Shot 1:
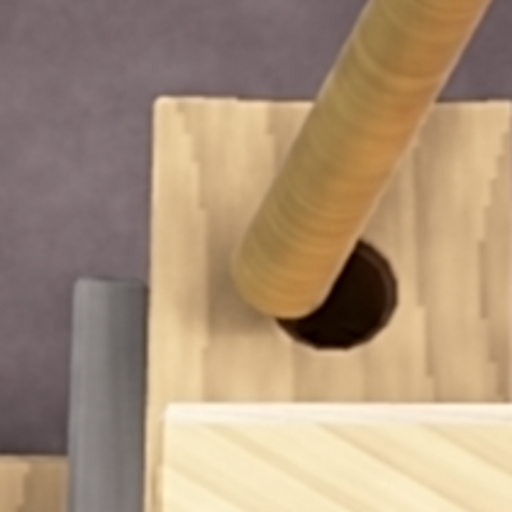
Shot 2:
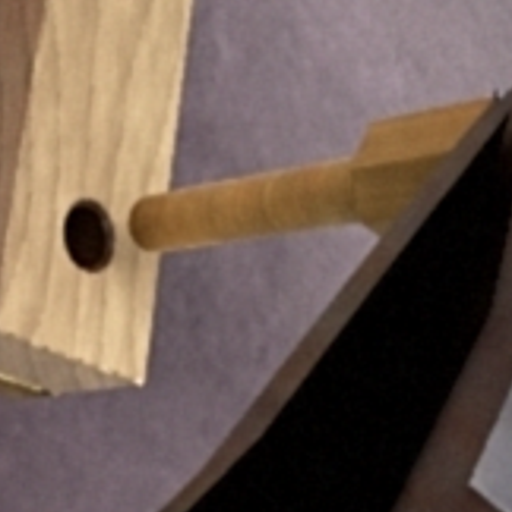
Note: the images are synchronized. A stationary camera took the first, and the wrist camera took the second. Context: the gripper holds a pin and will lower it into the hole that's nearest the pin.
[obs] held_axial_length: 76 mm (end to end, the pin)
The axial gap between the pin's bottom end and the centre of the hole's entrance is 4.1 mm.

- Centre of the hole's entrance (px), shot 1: (332, 291)
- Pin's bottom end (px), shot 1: (272, 287)
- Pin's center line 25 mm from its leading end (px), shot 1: (402, 49)
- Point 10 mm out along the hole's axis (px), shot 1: (332, 216)
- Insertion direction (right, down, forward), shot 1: [0.04, 0.42, 0.91]
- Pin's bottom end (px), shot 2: (146, 224)
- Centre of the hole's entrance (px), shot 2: (90, 235)
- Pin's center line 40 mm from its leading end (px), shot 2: (385, 185)
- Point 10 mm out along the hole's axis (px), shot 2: (166, 223)
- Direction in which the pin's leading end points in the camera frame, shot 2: [-0.67, 0.12, 0.73]
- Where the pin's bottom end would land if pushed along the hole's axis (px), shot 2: (116, 230)
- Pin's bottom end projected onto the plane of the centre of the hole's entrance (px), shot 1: (272, 317)
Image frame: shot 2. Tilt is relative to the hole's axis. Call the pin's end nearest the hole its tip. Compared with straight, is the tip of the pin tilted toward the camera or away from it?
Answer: The tip is tilted 19.3° away from the camera.
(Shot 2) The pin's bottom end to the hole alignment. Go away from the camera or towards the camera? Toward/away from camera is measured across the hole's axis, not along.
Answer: Towards
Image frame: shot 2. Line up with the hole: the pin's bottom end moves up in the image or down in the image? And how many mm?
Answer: 0 mm
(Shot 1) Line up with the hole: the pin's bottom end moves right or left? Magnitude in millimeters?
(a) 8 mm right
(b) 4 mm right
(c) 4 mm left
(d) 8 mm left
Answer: b
